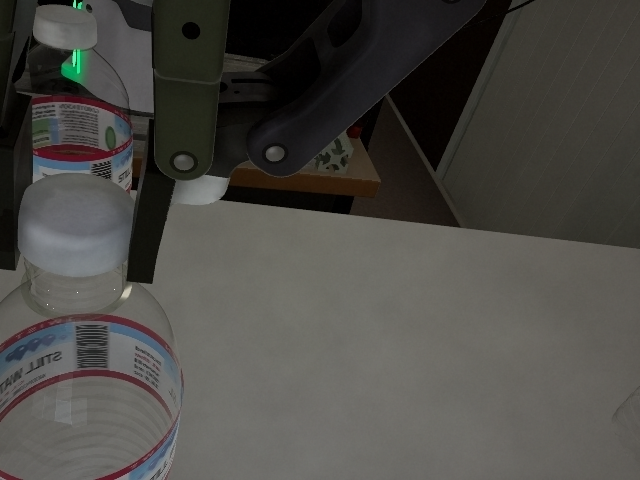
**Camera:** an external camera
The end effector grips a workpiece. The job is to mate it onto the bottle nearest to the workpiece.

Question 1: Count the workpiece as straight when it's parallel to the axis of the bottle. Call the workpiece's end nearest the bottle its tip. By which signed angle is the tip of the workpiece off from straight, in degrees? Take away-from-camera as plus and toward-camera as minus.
+4°

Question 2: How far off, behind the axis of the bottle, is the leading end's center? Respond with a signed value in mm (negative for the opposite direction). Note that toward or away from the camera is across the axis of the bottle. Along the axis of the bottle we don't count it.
+2.2

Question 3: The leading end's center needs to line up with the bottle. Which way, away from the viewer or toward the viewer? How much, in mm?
2.2 mm toward
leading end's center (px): (78, 237)
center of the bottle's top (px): (77, 254)
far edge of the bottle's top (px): (77, 227)
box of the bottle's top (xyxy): [29, 227, 123, 284]
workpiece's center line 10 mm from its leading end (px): (80, 209)
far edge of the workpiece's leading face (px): (77, 202)
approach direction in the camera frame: [-0.25, 0.76, 0.59]
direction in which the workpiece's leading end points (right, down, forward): [-0.33, 0.72, 0.61]
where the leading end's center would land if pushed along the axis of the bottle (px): (78, 248)
